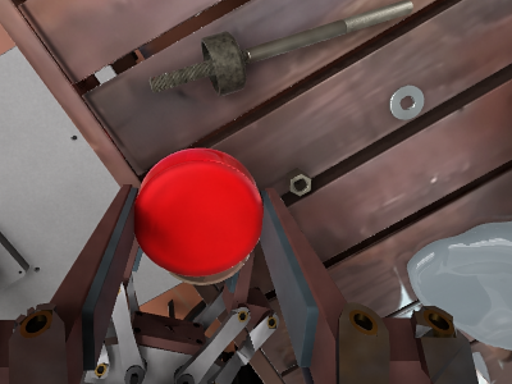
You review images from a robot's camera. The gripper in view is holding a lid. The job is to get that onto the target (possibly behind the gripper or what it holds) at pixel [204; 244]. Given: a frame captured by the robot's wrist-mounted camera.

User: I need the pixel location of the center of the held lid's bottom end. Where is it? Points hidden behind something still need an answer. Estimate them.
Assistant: (198, 204)

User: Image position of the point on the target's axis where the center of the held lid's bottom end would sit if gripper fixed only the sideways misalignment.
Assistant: (205, 262)

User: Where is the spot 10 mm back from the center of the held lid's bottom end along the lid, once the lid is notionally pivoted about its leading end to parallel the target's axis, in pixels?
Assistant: (199, 217)

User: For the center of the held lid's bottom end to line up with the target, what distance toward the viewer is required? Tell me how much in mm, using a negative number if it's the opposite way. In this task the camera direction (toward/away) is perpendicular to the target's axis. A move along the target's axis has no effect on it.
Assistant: -31.6

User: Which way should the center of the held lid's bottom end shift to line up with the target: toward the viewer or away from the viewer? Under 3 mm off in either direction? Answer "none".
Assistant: away
